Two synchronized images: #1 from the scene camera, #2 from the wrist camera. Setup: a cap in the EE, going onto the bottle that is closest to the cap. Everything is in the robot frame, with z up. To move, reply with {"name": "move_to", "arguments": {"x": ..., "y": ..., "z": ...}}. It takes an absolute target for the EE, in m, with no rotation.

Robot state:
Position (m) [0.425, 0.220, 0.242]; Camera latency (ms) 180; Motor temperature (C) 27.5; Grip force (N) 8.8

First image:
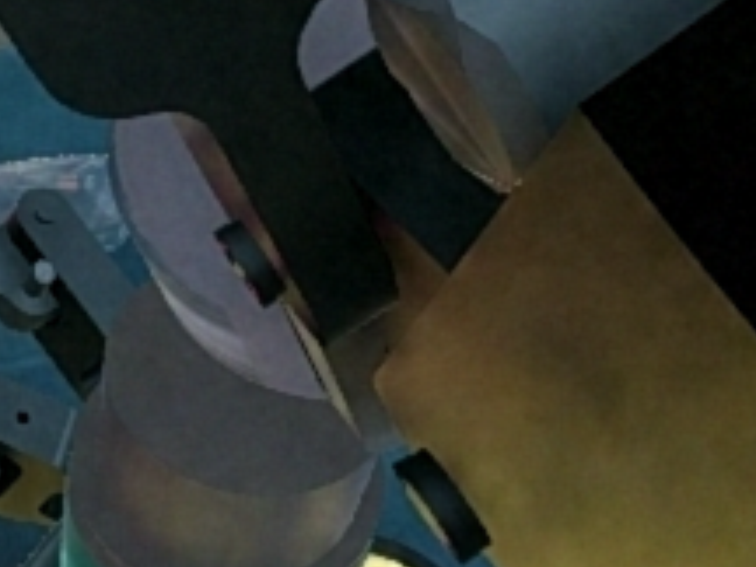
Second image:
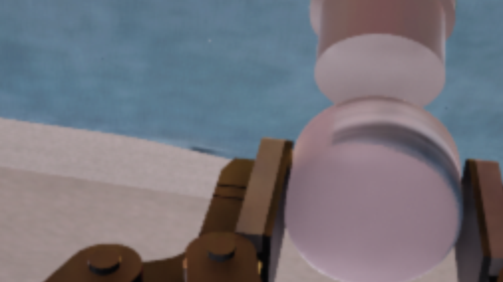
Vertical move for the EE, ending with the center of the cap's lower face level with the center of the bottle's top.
{"name": "move_to", "arguments": {"x": 0.425, "y": 0.220, "z": 0.221}}
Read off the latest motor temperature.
27.5 C
